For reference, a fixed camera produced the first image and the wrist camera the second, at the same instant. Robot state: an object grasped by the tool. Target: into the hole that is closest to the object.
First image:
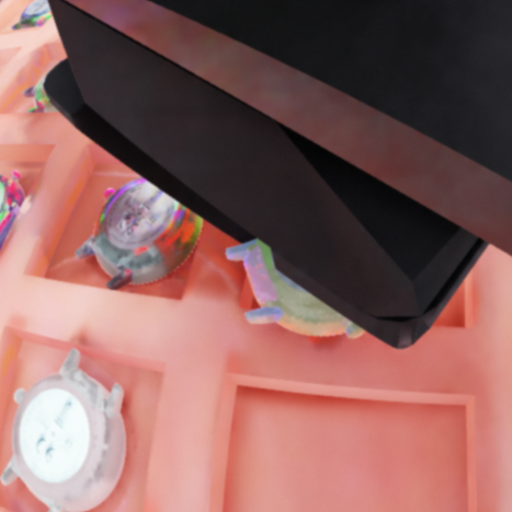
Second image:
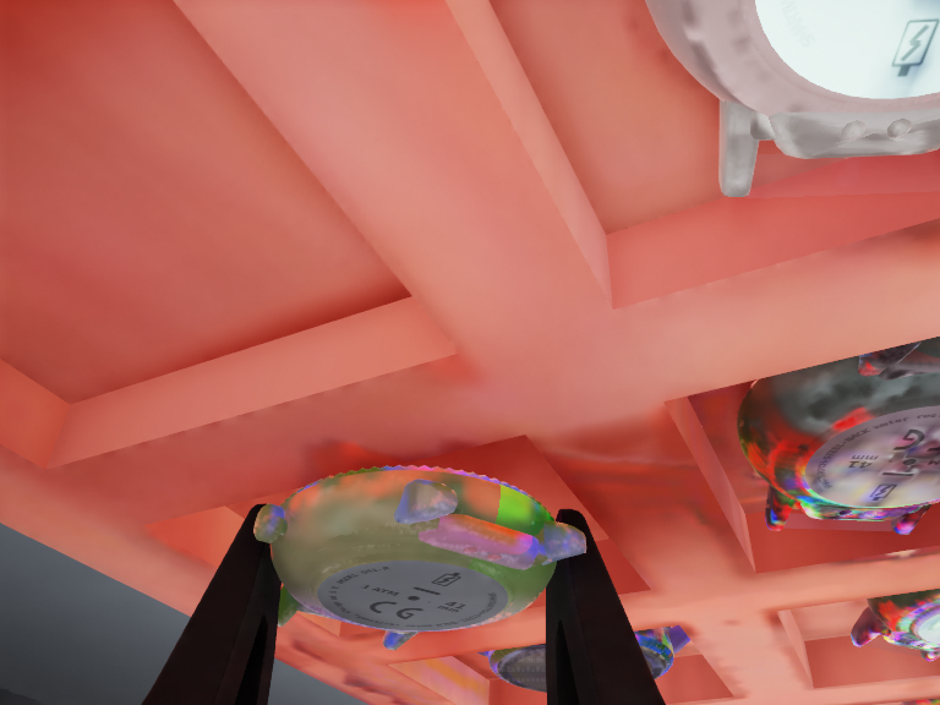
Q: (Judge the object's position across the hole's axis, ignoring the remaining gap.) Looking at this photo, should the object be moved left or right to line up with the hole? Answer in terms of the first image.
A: It should be moved right.
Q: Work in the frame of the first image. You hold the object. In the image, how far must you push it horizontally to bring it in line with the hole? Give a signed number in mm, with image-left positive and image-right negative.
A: -12.6 mm
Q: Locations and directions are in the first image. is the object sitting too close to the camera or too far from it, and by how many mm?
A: too close to the camera, 13.7 mm
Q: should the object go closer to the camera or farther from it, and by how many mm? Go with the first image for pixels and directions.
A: farther from the camera, 13.7 mm
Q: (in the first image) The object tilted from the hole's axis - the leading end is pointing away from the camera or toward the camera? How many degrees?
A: Toward, 1°
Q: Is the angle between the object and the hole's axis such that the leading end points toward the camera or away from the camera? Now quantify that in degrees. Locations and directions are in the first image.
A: Toward, 1°
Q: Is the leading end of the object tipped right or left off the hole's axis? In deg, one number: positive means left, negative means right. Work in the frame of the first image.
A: -1
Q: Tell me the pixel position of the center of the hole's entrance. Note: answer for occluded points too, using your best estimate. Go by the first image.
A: (364, 233)
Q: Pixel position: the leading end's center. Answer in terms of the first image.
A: (324, 269)
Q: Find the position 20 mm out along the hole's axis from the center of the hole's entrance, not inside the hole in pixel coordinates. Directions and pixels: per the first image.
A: (364, 192)
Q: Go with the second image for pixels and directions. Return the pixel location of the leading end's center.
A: (416, 527)
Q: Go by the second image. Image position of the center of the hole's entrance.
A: (412, 558)
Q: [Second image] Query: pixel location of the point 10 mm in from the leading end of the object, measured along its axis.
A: (413, 591)
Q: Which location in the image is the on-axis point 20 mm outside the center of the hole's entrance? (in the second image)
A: (403, 679)
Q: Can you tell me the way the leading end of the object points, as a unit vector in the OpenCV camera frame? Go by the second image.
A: [0.00, -0.80, 0.61]
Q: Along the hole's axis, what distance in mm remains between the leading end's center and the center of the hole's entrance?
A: 3.0 mm
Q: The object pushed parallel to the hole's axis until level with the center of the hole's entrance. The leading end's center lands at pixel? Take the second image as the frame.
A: (417, 509)
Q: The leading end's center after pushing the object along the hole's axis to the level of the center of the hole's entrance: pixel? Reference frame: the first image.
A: (325, 274)
